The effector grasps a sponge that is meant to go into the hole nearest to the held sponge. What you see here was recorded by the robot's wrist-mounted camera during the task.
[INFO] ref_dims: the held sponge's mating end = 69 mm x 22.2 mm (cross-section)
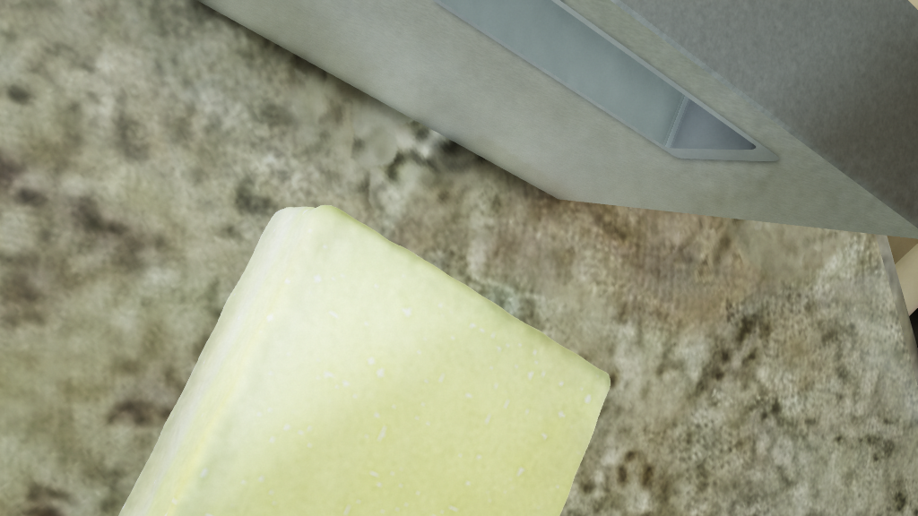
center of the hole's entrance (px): (576, 57)
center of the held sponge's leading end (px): (456, 291)
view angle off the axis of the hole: 70°
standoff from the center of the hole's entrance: 41.8 mm
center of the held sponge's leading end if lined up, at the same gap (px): (481, 294)
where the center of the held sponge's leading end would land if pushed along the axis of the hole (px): (540, 82)
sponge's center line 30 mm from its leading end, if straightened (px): (393, 446)

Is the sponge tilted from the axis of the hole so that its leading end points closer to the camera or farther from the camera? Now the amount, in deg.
farther, 8°

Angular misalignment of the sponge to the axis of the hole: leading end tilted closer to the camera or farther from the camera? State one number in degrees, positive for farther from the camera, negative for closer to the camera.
8

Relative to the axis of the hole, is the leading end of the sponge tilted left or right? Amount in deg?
right, 2°

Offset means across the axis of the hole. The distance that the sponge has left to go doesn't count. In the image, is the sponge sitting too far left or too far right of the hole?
Left

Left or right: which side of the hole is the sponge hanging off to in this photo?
left

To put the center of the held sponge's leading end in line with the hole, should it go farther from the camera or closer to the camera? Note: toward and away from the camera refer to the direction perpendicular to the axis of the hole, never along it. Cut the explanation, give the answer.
closer

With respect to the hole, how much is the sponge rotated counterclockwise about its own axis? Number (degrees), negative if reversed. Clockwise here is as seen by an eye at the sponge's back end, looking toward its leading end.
0
